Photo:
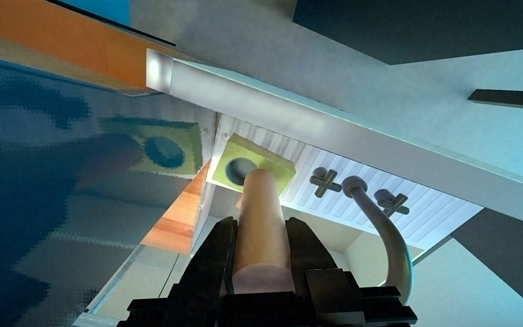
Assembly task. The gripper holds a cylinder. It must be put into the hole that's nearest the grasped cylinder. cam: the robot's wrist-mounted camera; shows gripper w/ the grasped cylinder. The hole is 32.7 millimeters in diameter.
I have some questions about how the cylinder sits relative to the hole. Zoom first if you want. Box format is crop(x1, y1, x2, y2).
crop(180, 127, 380, 327)
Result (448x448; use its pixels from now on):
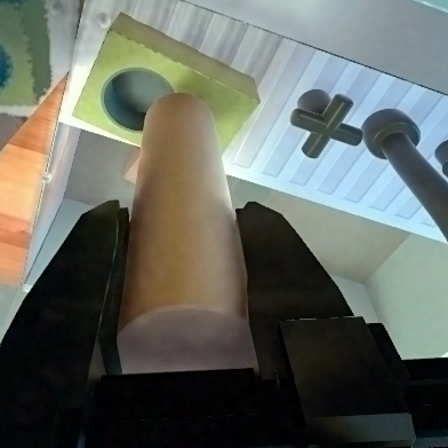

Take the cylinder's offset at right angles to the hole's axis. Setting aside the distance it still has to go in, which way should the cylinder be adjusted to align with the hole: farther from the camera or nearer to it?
Farther

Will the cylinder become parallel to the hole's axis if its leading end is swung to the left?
No

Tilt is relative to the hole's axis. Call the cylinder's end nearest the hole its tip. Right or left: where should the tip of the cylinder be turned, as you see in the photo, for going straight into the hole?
right

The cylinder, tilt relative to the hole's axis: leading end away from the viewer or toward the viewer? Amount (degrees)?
5 deg away

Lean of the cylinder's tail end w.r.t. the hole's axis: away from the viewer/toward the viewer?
Toward

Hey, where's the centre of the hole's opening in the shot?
(138, 101)

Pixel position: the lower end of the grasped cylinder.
(179, 124)

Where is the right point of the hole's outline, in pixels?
(172, 109)

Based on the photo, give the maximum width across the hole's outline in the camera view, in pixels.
70

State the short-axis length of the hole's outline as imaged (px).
60

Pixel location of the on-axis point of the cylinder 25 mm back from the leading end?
(180, 159)

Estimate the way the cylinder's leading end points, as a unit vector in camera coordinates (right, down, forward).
[-0.03, -0.40, 0.92]

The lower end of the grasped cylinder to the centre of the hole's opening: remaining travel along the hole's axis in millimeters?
17.9 mm

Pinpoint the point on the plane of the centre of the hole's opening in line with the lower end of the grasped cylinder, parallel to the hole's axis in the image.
(181, 102)
